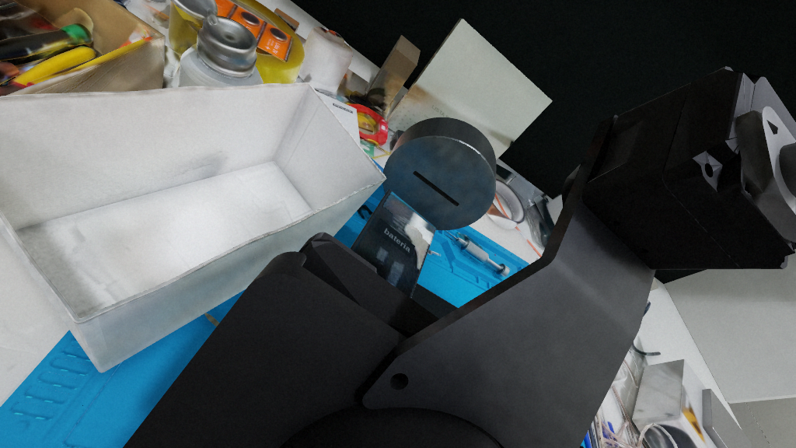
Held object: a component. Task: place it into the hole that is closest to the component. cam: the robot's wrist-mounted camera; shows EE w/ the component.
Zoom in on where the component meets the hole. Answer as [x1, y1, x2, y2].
[310, 150, 520, 360]
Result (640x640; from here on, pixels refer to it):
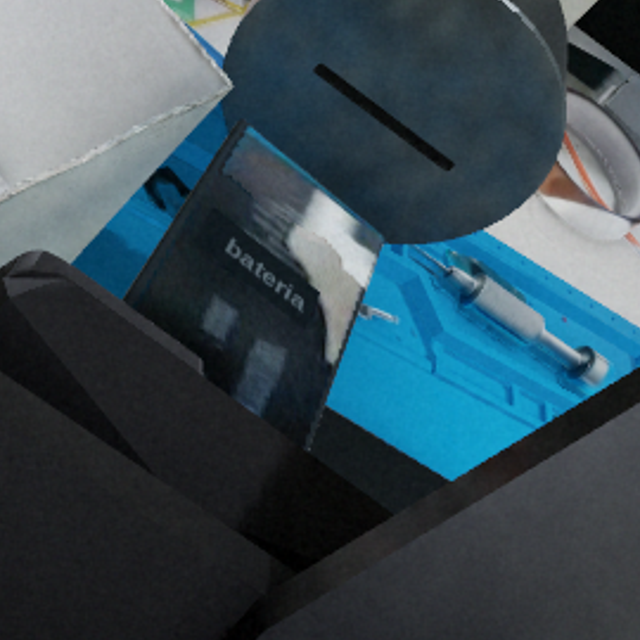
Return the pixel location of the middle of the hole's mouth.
(385, 118)
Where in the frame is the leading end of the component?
(312, 180)
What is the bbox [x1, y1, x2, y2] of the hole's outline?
[311, 61, 456, 172]
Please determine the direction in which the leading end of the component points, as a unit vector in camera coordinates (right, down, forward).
[0.32, -0.61, 0.73]
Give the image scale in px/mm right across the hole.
3.7
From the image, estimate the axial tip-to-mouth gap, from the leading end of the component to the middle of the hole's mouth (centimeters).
3.4
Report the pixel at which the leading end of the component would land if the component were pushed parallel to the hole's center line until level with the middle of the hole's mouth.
(338, 102)
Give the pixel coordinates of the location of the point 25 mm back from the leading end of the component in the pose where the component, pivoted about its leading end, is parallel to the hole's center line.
(290, 248)
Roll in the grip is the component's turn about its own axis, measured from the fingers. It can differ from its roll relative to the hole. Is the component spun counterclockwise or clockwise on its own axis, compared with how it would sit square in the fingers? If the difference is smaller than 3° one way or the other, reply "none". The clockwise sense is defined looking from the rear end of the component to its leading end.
none
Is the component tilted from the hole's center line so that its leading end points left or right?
right
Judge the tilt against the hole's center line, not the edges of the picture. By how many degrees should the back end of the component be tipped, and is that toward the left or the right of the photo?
5°, toward the right.
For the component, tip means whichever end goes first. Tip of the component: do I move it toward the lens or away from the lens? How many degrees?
Toward the lens, 2°
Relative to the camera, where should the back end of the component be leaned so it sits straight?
Away from the camera
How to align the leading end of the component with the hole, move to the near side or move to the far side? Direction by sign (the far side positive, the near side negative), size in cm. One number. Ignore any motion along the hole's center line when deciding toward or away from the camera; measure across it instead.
0.1
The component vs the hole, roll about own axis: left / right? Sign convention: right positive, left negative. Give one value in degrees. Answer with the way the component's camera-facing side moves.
1
